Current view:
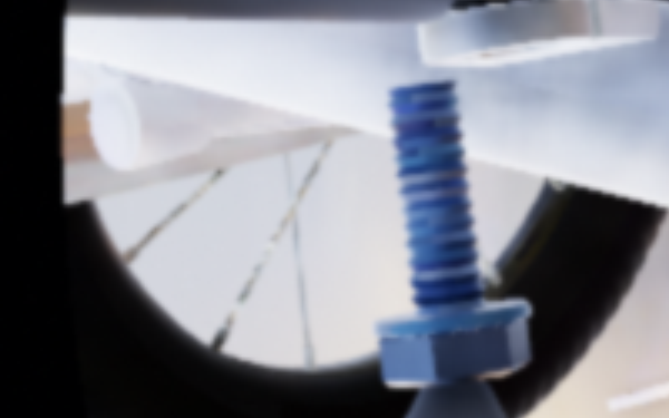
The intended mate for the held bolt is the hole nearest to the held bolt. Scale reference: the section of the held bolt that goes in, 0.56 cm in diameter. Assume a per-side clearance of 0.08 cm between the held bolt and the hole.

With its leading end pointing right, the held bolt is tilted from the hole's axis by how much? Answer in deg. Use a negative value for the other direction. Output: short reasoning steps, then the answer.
Leading end at (420, 86)
20 mm back along its center line: (455, 350)
If it were straight, that would be at (457, 349)
The difference has a component of 2.0 px left
At about 13.29 px/mm, that's 2.0 / 13.29 = 0.2 mm
Its rear end leans asin(0.2 / 20) = 1° that way, so its leading end points right
So: 1
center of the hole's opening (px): (508, 51)
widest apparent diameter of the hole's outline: 102 px
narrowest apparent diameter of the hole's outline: 7 px
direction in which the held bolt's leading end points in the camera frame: [-0.13, -0.99, -0.04]
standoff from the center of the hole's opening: 1.0 mm
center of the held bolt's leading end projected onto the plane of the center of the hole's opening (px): (418, 73)
